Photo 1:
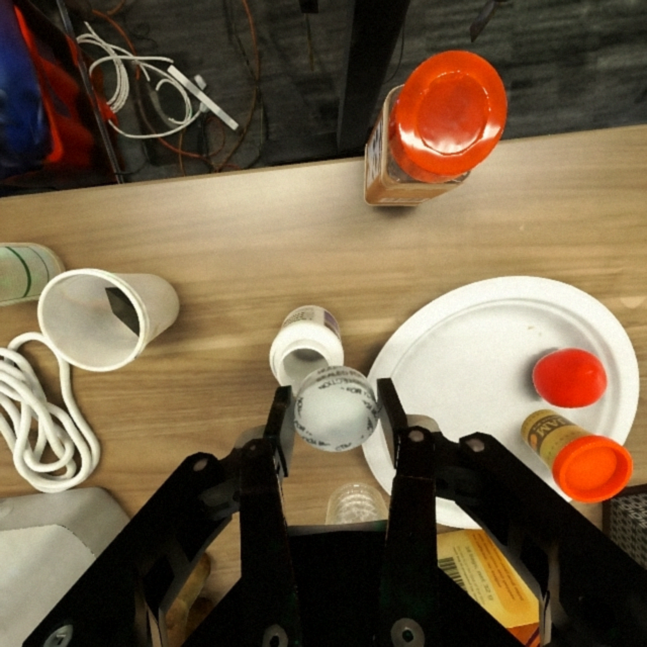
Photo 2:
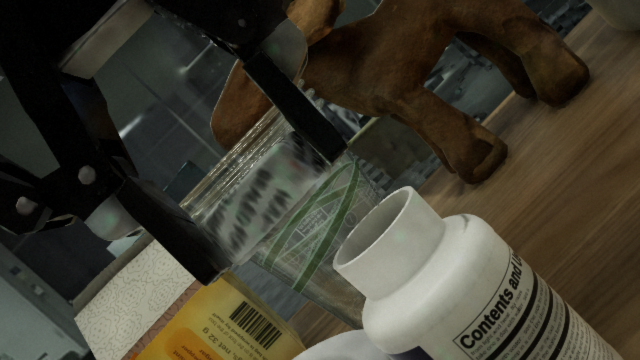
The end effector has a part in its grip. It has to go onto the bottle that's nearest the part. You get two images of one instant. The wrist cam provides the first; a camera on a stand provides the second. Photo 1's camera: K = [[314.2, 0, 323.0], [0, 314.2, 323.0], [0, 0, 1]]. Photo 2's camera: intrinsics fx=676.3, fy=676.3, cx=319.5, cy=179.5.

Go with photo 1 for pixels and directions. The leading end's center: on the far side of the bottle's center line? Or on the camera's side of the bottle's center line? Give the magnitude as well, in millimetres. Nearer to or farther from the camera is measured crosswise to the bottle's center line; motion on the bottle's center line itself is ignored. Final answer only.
far side, 6.2 mm
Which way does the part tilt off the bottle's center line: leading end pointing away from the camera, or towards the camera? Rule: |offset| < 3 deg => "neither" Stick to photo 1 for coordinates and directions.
towards
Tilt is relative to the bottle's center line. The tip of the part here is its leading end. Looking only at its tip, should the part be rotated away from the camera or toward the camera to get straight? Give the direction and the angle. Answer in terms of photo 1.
Away from the camera, 5°
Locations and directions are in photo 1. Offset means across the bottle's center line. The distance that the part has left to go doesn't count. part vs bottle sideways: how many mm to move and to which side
16.6 mm, left
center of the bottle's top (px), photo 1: (304, 372)
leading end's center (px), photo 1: (335, 398)
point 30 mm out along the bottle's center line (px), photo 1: (300, 397)
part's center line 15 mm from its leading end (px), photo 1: (336, 416)
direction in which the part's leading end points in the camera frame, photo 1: [0.00, -0.33, 0.94]
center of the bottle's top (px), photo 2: (371, 226)
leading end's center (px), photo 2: (286, 218)
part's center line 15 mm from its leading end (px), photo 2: (249, 182)
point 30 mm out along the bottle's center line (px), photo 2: (293, 151)
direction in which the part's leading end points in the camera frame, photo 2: [0.71, 0.70, 0.03]
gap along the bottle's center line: 17.5 mm
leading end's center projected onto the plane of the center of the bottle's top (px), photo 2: (329, 259)
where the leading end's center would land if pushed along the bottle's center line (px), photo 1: (334, 383)
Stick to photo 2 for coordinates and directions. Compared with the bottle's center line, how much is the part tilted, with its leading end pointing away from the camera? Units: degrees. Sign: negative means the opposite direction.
-5
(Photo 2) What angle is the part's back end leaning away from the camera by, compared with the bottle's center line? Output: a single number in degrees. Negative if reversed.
5
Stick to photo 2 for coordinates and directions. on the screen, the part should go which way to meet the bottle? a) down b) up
b
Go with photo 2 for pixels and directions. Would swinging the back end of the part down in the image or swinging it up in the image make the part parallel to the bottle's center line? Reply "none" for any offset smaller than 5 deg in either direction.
none
